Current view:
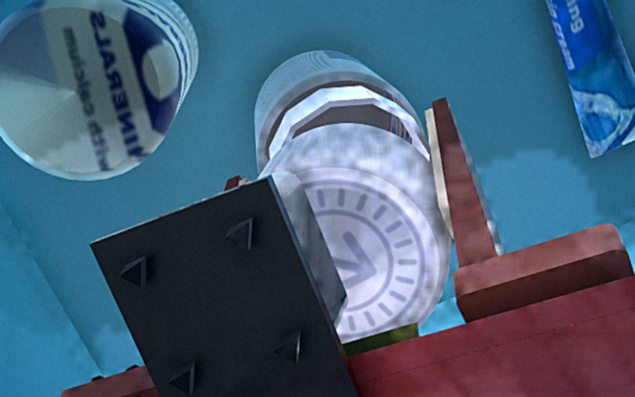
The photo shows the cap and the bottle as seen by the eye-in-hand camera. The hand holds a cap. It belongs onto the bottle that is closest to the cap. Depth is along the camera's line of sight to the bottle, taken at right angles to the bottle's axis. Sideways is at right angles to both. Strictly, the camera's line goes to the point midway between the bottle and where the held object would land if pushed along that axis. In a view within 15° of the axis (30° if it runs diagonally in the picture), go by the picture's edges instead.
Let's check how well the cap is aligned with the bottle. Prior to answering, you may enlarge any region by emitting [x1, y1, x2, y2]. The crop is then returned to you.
[180, 67, 510, 397]
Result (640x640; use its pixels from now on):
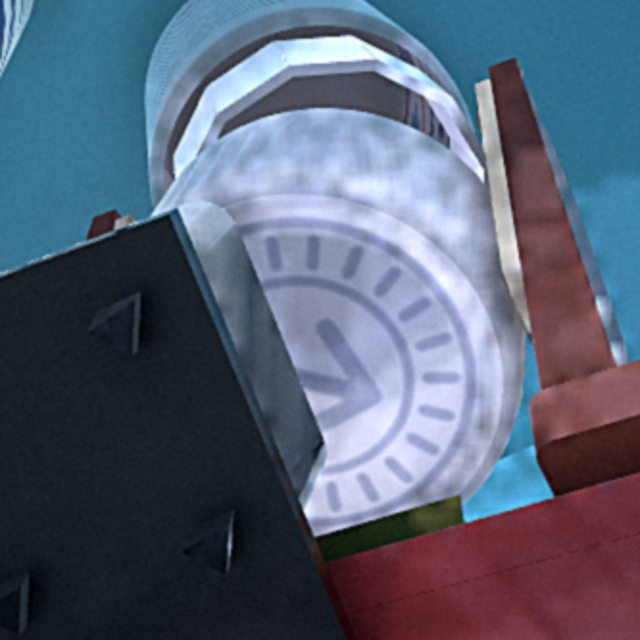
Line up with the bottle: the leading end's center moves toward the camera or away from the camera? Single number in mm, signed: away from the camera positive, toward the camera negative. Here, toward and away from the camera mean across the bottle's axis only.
-5.7
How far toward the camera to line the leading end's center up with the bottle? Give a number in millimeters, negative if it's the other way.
5.7
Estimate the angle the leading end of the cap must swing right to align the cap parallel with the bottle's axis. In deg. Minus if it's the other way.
-15
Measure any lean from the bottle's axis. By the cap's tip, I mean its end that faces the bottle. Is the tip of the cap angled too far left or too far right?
Too far right
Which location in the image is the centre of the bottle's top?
[339, 221]
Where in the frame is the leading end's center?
[330, 293]
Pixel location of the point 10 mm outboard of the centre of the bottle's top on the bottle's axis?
[351, 243]
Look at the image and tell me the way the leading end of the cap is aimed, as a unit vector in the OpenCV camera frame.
[0.16, -0.36, 0.92]
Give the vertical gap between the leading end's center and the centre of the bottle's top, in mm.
6.9 mm
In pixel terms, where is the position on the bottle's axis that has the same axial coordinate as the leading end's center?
[347, 236]
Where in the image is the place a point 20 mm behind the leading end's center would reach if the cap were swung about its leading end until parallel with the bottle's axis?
[355, 351]
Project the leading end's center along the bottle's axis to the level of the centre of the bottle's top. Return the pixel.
[323, 276]
